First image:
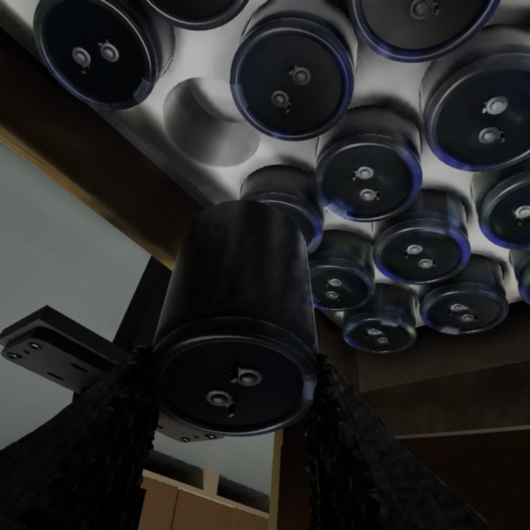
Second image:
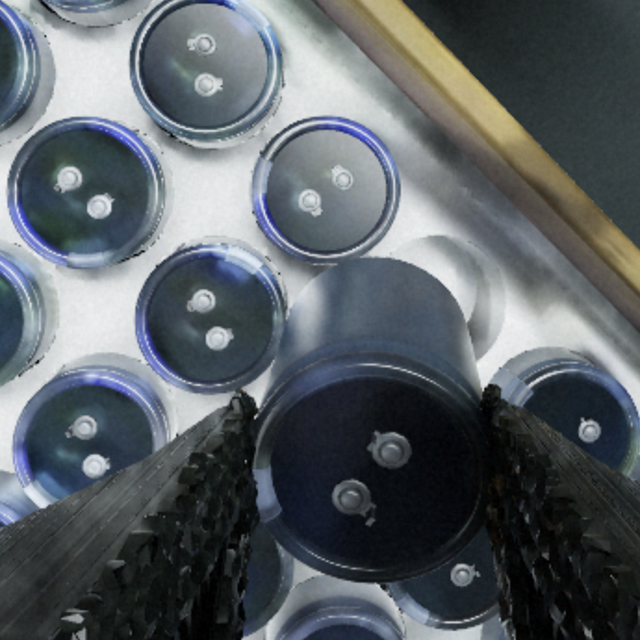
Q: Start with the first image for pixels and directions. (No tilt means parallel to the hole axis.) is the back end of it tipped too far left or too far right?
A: right
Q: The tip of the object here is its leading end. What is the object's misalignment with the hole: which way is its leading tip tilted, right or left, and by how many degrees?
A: Left, 5 degrees
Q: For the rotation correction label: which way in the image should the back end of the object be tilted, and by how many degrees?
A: Left, 5°
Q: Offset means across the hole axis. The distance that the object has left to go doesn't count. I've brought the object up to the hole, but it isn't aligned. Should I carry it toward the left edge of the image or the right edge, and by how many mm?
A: The left edge, 25 mm
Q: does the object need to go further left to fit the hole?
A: yes
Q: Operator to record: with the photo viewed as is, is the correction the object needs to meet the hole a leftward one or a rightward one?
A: Leftward
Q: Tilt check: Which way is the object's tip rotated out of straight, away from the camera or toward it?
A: The tip is rotated 15° away from the camera.
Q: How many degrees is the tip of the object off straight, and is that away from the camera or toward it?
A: 15°, away from the camera
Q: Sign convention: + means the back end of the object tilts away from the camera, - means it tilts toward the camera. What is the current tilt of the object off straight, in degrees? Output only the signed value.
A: -15
